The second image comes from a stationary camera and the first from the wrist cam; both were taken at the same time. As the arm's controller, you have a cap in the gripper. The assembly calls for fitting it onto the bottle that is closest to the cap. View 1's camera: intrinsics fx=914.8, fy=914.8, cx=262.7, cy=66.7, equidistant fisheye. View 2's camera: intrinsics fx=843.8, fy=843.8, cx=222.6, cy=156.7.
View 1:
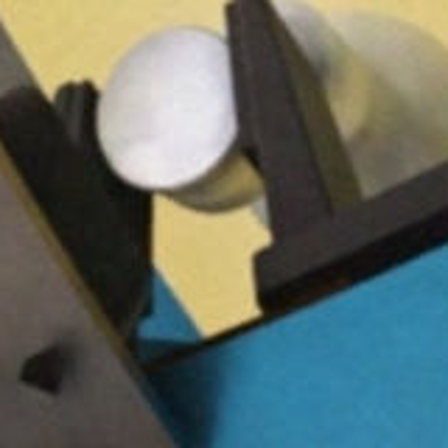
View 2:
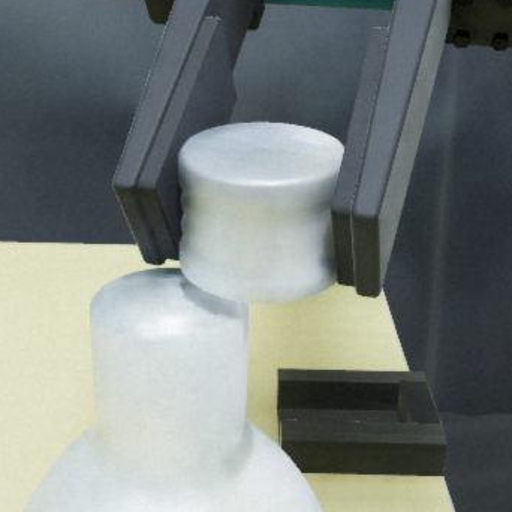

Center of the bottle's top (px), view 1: (270, 62)
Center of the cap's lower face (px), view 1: (222, 139)
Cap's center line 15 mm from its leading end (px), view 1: (187, 116)
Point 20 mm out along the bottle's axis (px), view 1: (229, 26)
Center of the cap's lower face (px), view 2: (261, 266)
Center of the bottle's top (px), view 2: (169, 303)
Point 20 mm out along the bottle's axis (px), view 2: (168, 194)
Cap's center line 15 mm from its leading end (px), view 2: (263, 188)
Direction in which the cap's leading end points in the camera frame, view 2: [0.00, 0.93, 0.36]
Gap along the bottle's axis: 3.6 mm
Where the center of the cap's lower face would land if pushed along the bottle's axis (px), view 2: (260, 284)
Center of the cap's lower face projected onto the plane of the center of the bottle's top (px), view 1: (230, 144)
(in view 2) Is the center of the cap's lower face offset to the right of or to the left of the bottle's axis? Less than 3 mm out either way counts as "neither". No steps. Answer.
Right
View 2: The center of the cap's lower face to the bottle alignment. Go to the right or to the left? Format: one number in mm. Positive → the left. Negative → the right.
15.9
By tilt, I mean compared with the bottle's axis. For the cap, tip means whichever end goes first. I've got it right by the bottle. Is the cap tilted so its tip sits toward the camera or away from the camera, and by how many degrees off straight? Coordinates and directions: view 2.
Tip away from the camera, 2°
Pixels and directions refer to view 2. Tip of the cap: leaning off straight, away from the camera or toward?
Away
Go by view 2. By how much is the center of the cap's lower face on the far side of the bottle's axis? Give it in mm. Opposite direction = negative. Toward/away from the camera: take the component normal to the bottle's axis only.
7.0
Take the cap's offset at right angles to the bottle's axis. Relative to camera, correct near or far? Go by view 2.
Near
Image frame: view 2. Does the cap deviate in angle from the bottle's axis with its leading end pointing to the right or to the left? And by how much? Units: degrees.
0°
